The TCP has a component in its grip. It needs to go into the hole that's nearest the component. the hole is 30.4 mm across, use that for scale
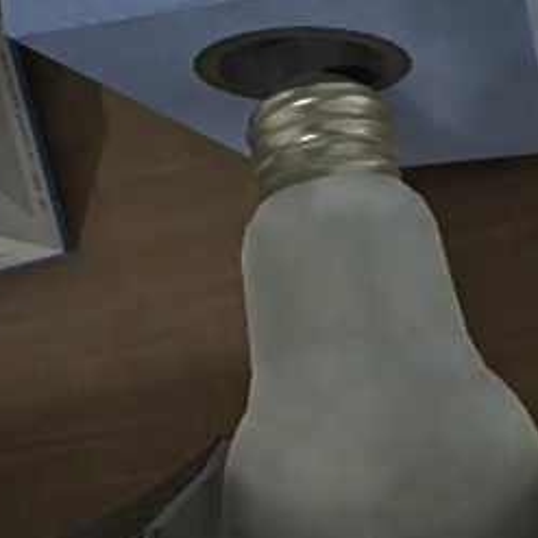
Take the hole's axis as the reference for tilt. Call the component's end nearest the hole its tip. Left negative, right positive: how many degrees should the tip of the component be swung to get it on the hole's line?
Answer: 8°
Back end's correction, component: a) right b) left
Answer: b
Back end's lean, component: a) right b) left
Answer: a
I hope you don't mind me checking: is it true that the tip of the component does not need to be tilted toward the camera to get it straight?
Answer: No
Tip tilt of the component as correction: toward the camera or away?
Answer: As correction, the tip should be tilted 8° toward the camera.
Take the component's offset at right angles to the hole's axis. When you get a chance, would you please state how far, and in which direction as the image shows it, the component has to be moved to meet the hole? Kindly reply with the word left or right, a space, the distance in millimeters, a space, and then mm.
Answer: left 0.9 mm
